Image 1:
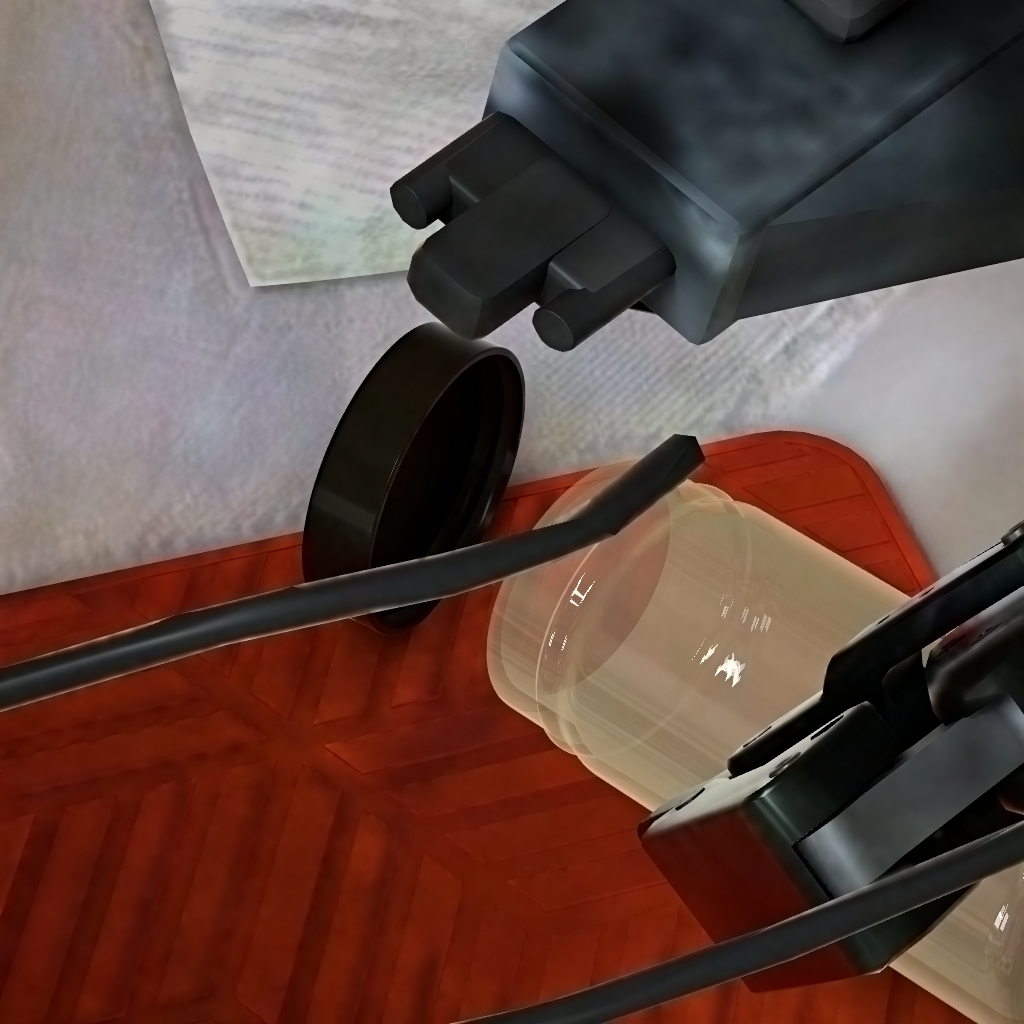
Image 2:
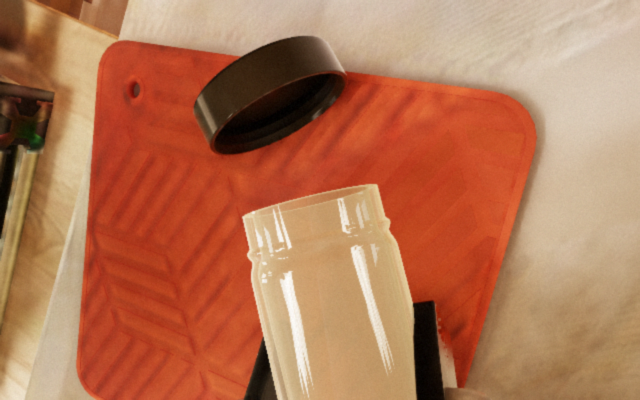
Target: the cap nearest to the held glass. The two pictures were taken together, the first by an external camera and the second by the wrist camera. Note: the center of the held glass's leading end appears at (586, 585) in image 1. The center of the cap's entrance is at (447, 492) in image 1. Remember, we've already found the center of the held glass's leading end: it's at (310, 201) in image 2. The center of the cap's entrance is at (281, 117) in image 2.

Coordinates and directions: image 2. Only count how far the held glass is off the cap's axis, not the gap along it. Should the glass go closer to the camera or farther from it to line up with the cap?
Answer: Closer
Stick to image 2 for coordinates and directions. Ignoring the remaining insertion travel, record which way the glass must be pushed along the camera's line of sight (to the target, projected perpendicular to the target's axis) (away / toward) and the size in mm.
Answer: Toward, 2.8 mm
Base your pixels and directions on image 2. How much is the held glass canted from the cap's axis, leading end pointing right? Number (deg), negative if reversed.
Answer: 15
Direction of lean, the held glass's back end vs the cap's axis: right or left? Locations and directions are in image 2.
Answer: left
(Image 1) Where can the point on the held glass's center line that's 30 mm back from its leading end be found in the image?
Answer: (730, 674)
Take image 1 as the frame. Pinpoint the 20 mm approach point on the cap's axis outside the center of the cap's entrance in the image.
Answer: (556, 540)
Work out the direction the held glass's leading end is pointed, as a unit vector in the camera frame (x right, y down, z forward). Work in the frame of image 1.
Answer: [-0.72, -0.44, 0.54]
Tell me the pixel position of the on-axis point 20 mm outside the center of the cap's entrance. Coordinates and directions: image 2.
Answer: (310, 171)
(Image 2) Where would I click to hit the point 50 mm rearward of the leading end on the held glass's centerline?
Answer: (346, 354)
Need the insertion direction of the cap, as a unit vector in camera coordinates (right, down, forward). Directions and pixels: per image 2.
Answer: [-0.47, -0.88, 0.07]
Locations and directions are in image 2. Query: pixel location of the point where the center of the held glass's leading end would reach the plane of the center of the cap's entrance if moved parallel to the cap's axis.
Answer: (270, 126)
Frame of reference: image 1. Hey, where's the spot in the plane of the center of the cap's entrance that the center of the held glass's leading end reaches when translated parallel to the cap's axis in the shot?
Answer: (430, 516)
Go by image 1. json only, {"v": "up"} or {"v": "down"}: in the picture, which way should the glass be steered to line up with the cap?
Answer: {"v": "up"}
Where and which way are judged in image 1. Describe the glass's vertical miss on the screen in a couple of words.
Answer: Too far down
